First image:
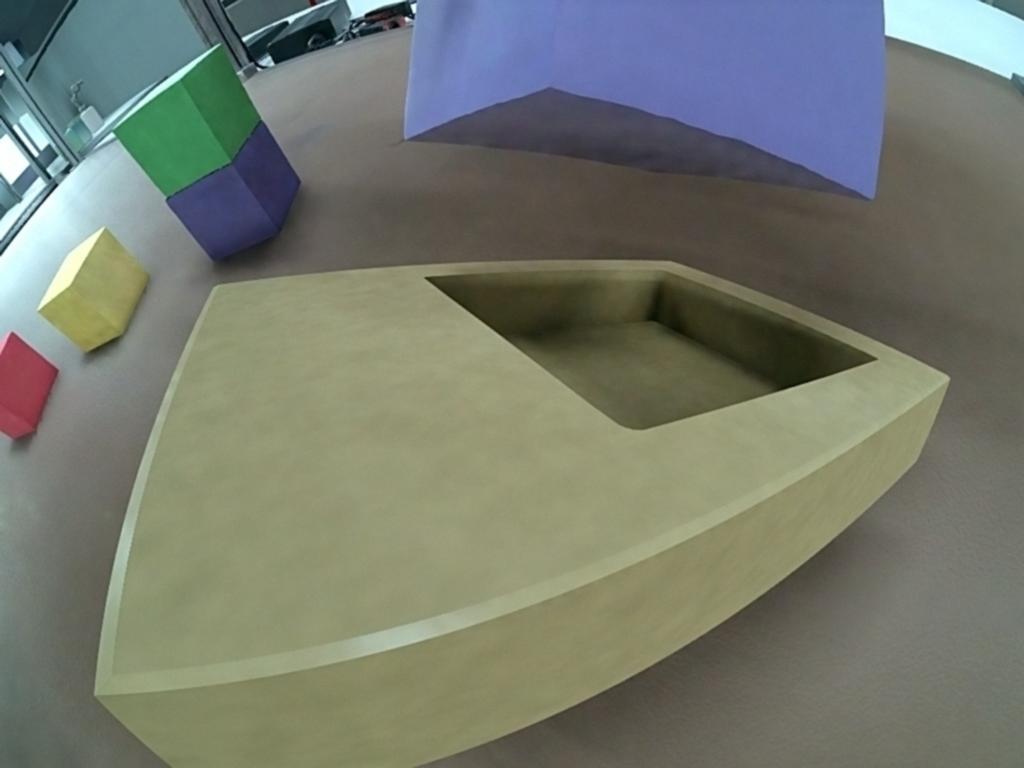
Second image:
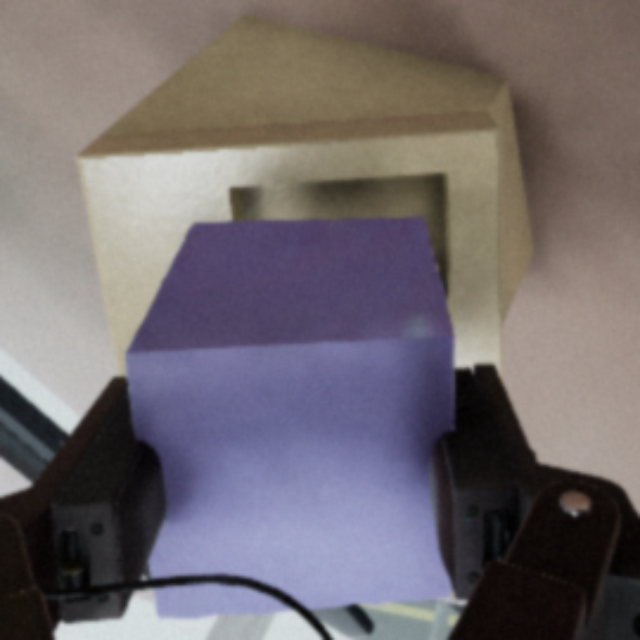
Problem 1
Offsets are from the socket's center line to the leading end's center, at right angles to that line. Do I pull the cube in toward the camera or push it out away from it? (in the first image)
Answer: Push it out away from the camera, 3 mm.
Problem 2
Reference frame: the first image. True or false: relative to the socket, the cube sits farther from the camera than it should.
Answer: False
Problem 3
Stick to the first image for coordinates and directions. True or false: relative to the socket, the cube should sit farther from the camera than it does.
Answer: True
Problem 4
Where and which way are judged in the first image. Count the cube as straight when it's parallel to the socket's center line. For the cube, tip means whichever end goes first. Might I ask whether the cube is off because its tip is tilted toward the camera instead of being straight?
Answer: Yes
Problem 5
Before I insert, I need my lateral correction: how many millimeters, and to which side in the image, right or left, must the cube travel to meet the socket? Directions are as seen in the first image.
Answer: 8 mm, right
